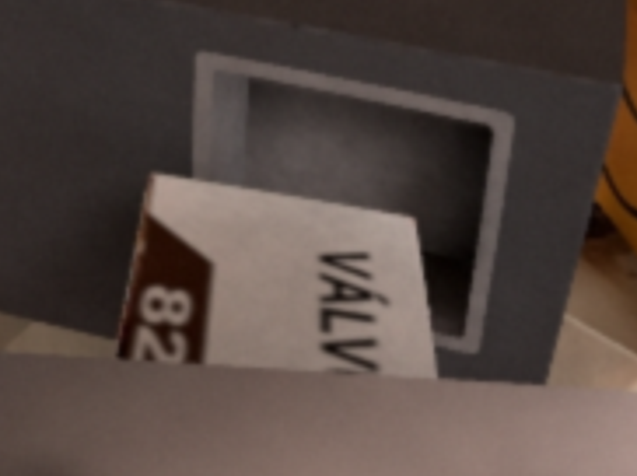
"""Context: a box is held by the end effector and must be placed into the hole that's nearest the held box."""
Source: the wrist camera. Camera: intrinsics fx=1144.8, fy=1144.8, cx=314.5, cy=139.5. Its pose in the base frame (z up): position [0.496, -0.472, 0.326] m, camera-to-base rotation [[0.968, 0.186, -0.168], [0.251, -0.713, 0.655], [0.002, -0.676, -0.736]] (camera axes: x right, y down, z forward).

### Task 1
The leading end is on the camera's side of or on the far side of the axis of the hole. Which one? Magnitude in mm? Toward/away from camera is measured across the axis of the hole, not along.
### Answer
6 mm to the far side
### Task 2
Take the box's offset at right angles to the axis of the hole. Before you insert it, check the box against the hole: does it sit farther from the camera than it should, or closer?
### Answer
Farther
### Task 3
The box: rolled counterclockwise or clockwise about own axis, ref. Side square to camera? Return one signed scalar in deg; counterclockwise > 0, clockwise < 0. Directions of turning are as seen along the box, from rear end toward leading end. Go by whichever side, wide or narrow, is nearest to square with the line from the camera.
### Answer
-8.3
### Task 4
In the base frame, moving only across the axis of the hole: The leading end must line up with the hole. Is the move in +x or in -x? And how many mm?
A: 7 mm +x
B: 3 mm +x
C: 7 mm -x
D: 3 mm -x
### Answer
A
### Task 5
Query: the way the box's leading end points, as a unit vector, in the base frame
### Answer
[-0.25, 0.93, -0.27]
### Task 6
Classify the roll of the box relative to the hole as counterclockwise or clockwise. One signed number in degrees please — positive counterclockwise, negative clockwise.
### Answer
-6.8
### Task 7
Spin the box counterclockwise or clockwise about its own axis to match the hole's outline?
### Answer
counterclockwise
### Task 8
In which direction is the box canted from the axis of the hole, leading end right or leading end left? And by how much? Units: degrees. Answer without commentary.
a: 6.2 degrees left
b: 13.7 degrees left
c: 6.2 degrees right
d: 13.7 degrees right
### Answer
b
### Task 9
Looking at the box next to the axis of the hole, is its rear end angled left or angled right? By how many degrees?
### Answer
13.7 degrees right
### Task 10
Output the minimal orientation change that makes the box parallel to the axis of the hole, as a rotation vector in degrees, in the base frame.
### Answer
[1, -4, -14]
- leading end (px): (267, 292)
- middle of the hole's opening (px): (343, 209)
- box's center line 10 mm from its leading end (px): (265, 341)
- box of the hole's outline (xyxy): [205, 68, 504, 338]
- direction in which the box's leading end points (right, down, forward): [-0.01, -0.53, 0.85]
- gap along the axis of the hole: 16 mm
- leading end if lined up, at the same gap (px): (317, 275)
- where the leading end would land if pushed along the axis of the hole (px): (296, 226)
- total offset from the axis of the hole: 8 mm
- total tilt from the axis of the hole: 14.4 degrees
